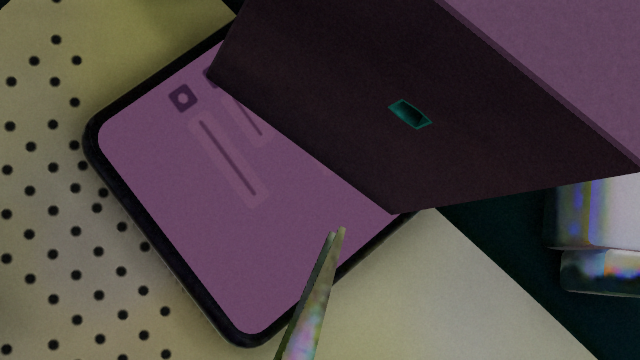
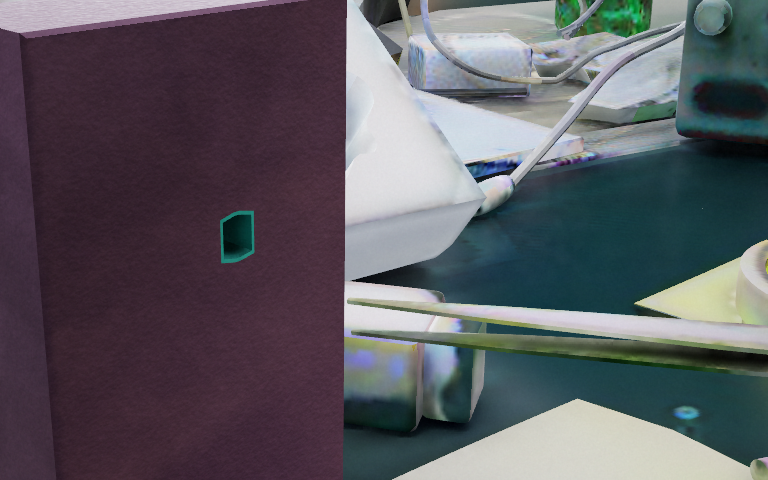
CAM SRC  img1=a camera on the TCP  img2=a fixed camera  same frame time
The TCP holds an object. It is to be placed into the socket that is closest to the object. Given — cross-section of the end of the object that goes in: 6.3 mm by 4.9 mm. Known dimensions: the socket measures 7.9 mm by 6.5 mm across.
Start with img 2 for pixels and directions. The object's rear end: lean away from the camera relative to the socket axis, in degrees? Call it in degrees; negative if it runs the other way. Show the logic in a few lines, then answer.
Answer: If it were straight, the object would be seen about 50° from end-on
It's seen about 57° from end-on
Its rear end leans 57 - 50 = 7° further from the camera, so its leading end points nearer to the camera
Final answer: +7
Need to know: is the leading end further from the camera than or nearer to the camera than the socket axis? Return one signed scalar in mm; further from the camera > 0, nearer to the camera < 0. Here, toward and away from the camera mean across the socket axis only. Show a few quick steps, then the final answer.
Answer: Img 2: leading end at (350, 316), socket at (237, 236)
Img 1: leading end at (337, 229), socket at (409, 114)
Let g be the gap along the axis, d the offset away from img 2's camera, and s the offset downward in img 2
s ≈ 5.7 mm
In img 2 it looks 21.9 mm out along the axis: 0.69 g + 0.72 d - 0.01 s = 21.9
In img 1 it looks 0.6 mm across the axis (right is positive): 0.74 d - 0.68 s = 0.6
Solving: g = 25.5 mm, d = 6.0 mm
Final answer: +6.0
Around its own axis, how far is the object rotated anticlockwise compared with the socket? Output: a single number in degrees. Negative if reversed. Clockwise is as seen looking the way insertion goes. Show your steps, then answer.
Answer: Across its leading end, its midline runs from (348, 297) to (352, 334)
Matched to the socket, that would run from (348, 297) to (352, 334)
So it's rolled about 0°
Final answer: 0
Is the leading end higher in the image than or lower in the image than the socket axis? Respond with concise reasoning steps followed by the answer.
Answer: Leading end at (350, 316), socket at (237, 236)
Gap along the axis ≈ 25.3 mm
Pushed straight in, it lands at (248, 275)
Its miss has a component of 32.6 px toward the bottom of the picture
Scale that way ≈ 5.67 px/mm
Offset = 32.6 / 5.67 = 5.7 mm
Final answer: Lower
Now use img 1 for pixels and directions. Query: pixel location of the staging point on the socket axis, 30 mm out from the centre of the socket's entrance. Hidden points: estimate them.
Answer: (326, 240)
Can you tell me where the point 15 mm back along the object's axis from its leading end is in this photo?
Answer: (313, 300)
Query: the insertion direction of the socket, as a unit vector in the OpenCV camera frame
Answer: [0.54, -0.80, 0.24]
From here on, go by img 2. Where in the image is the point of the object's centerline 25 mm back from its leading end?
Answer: (486, 327)
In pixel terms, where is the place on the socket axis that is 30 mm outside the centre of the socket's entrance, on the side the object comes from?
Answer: (361, 282)
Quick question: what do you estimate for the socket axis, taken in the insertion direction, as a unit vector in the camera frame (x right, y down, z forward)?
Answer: [-0.73, -0.24, 0.64]
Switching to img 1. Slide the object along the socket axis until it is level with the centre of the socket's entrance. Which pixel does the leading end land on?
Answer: (403, 128)
